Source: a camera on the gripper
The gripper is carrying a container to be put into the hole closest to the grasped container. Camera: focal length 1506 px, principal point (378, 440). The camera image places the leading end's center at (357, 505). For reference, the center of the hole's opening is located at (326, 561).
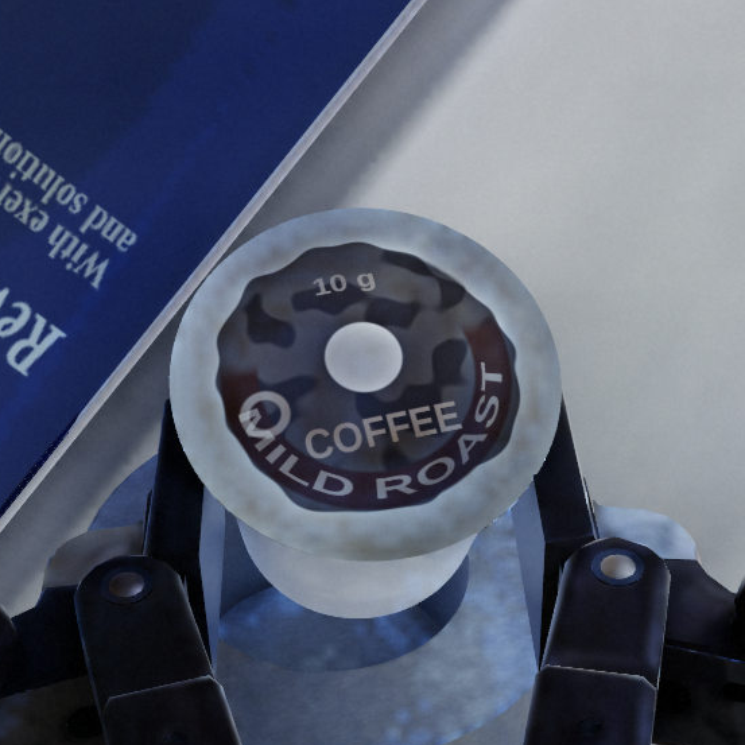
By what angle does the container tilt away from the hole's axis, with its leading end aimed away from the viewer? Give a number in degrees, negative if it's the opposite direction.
25
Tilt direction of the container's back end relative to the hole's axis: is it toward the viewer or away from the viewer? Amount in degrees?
toward, 25 deg
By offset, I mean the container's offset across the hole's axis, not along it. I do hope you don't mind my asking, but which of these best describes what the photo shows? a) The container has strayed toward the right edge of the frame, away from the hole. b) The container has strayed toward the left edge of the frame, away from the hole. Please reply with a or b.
a
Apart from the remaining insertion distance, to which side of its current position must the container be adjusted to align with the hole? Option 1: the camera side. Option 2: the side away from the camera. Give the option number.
2
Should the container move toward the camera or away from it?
away
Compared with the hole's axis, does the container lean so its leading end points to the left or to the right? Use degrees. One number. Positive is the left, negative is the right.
1
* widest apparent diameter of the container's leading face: 239 px
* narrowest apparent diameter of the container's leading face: 222 px
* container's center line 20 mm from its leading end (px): (361, 454)
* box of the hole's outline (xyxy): [182, 466, 468, 670]
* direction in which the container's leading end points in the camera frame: [-0.04, 0.41, 0.91]
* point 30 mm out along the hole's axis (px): (326, 419)
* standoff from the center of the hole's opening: 0.0141 m
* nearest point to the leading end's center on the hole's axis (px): (326, 497)
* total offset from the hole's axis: 0.0052 m
